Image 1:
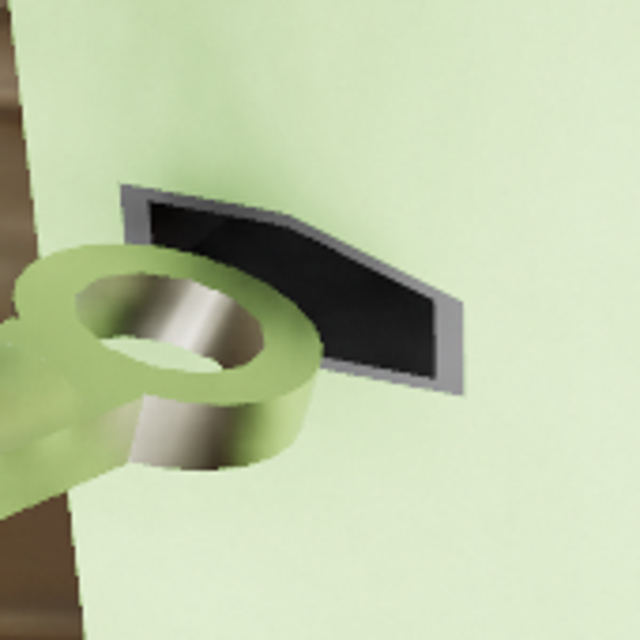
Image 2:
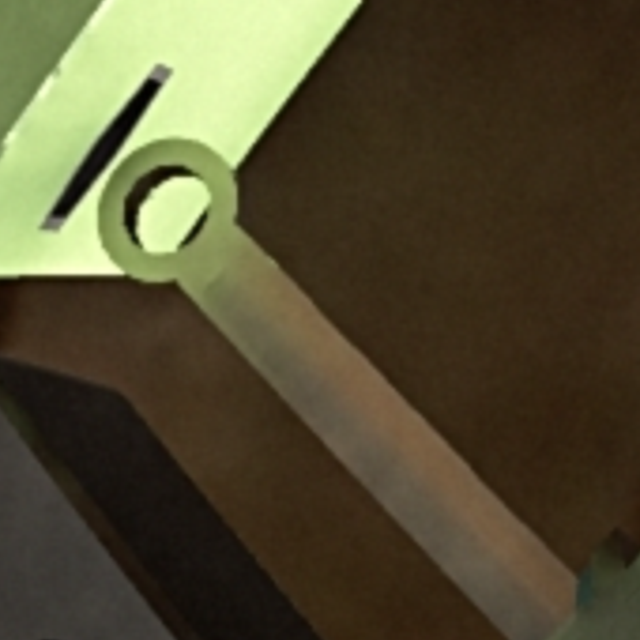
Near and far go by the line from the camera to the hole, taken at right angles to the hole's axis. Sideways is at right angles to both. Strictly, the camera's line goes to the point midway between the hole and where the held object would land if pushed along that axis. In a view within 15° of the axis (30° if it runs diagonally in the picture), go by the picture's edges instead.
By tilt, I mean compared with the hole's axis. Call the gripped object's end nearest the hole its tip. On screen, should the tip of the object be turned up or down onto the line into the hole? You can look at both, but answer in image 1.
up
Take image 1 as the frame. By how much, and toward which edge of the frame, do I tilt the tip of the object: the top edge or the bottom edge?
14° toward the top edge
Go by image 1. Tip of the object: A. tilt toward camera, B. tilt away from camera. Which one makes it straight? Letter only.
A
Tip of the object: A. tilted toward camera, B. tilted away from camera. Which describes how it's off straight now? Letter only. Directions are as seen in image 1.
B
